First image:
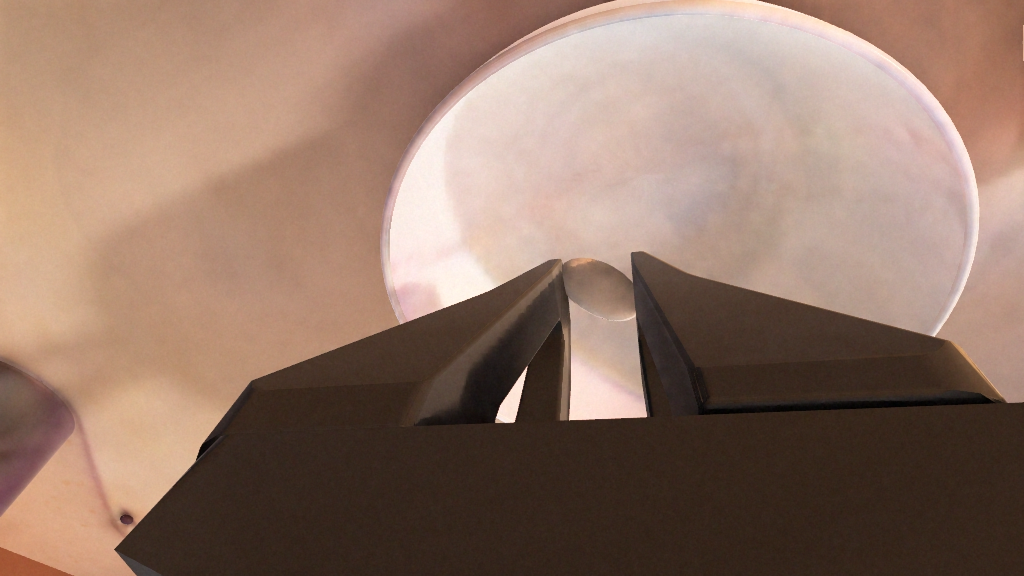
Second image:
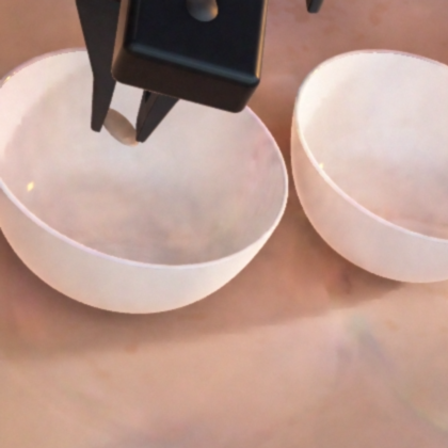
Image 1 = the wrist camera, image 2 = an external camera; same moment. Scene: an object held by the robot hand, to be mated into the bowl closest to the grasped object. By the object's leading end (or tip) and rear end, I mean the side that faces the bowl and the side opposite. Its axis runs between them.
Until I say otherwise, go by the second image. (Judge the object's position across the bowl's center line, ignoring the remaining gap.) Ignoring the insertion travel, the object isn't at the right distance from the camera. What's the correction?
Bring it closer to the camera.

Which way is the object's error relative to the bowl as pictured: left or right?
Left

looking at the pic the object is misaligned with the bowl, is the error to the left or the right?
to the left

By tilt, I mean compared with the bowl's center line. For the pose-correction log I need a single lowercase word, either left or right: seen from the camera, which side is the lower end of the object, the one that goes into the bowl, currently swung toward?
left

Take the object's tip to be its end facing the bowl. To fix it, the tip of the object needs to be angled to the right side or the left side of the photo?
It needs to be angled to the right side.

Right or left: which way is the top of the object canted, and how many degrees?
Right, 7 degrees
